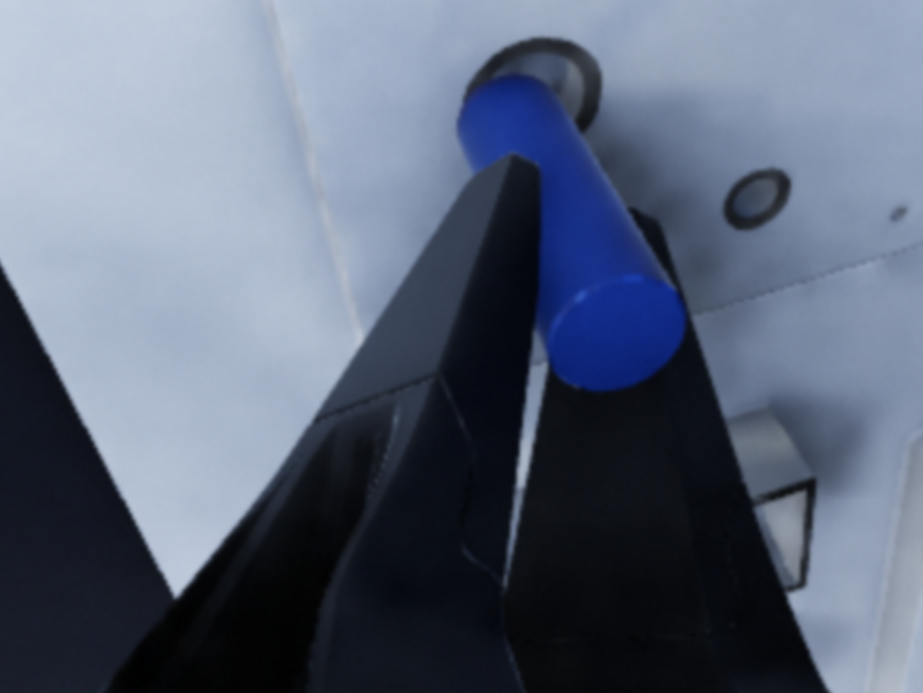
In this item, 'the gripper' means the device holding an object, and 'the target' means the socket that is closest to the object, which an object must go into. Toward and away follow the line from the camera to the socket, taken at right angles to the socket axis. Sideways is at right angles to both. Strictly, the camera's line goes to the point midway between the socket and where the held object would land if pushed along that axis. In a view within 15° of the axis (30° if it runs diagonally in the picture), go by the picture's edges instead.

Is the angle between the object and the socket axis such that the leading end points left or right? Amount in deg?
1 deg right
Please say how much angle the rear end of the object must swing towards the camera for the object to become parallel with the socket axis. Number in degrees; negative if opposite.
-5
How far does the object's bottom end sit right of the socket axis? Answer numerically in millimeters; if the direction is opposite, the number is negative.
-4.3
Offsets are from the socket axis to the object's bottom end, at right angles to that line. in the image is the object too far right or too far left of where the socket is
too far left
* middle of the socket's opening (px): (532, 103)
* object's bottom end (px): (509, 121)
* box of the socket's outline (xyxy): [476, 53, 586, 151]
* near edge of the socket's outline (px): (508, 62)
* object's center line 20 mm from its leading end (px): (545, 193)
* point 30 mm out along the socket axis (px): (607, 226)
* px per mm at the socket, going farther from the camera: 5.4
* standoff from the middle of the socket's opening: 1.4 mm
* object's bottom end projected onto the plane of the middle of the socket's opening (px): (506, 116)
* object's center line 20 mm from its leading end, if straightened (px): (553, 201)
